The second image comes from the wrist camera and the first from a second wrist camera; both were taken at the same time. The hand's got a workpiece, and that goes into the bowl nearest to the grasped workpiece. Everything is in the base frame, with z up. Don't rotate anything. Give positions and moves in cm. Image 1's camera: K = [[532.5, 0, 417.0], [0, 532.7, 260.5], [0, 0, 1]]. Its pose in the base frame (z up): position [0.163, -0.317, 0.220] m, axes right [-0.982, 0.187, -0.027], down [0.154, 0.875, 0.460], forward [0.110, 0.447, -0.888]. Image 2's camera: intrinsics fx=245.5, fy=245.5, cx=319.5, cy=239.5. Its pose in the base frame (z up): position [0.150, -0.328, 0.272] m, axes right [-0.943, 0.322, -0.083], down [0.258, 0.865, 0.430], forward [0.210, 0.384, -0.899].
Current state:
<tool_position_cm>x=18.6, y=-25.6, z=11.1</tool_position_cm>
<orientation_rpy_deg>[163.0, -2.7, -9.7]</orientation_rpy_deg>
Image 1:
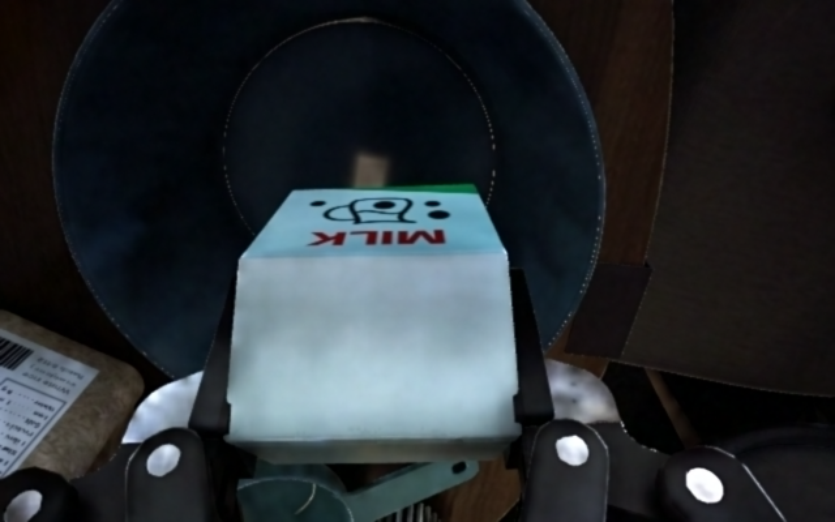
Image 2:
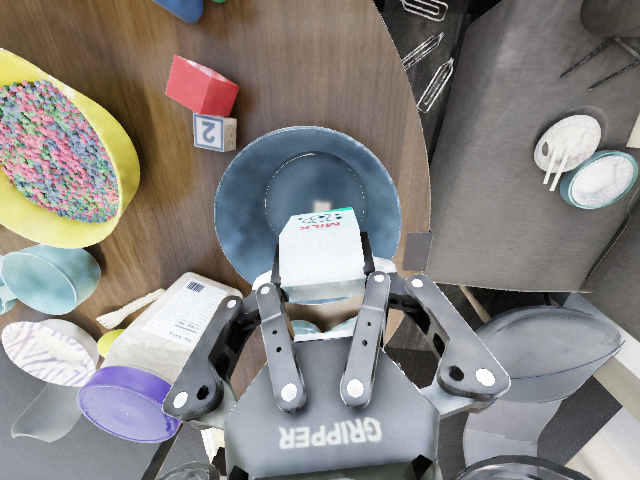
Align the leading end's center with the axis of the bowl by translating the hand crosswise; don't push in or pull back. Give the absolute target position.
x=20.4, y=-26.4, z=11.1
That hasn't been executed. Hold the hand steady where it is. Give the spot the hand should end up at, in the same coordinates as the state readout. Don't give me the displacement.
x=18.6, y=-25.6, z=11.1
